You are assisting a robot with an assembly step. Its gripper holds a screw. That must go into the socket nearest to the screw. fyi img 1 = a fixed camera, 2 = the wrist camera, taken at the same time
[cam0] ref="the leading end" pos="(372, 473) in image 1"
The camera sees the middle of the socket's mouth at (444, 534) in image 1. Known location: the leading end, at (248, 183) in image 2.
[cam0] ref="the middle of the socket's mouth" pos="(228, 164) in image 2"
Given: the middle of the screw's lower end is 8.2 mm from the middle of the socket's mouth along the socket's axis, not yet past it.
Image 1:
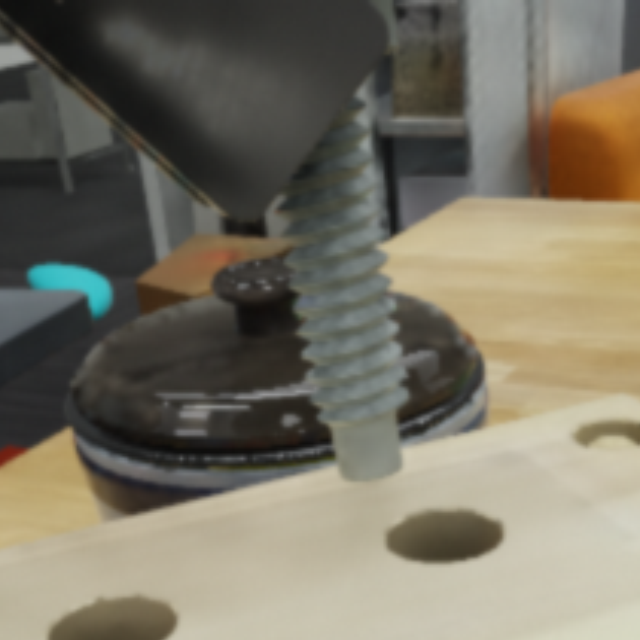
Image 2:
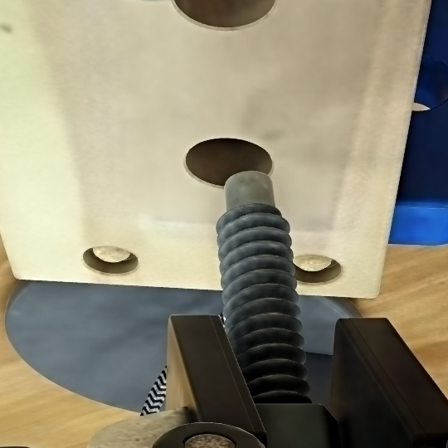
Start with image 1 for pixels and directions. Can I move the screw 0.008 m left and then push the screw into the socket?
No. That move goes the wrong way. Tilt the screw's tail end 4° right and 7° toward the camera, pivoting on its leading end. Move the screw 0.008 m right. Then guide it straight in.
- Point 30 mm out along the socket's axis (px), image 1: (429, 272)
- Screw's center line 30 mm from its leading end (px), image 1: (324, 191)
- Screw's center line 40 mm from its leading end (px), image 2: (273, 420)
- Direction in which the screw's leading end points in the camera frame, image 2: [-0.02, -0.85, 0.53]
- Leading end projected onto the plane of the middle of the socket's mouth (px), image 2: (251, 139)
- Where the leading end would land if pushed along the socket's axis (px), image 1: (377, 537)
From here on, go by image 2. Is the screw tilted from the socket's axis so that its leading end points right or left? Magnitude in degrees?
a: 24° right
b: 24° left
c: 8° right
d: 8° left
d
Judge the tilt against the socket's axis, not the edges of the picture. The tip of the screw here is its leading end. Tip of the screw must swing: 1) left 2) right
2
